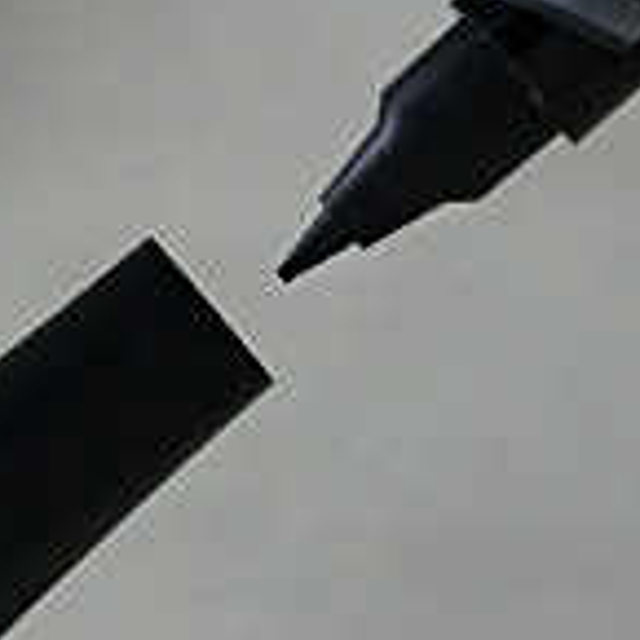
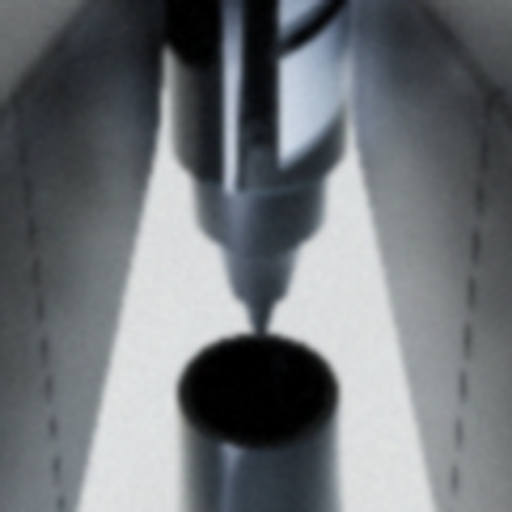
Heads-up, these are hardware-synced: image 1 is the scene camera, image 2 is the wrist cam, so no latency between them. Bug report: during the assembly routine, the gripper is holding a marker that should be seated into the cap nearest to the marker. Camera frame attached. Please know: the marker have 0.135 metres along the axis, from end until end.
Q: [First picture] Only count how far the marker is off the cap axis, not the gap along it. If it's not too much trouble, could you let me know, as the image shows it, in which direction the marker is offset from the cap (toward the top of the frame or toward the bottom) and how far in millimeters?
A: Toward the bottom of the frame, 2 mm
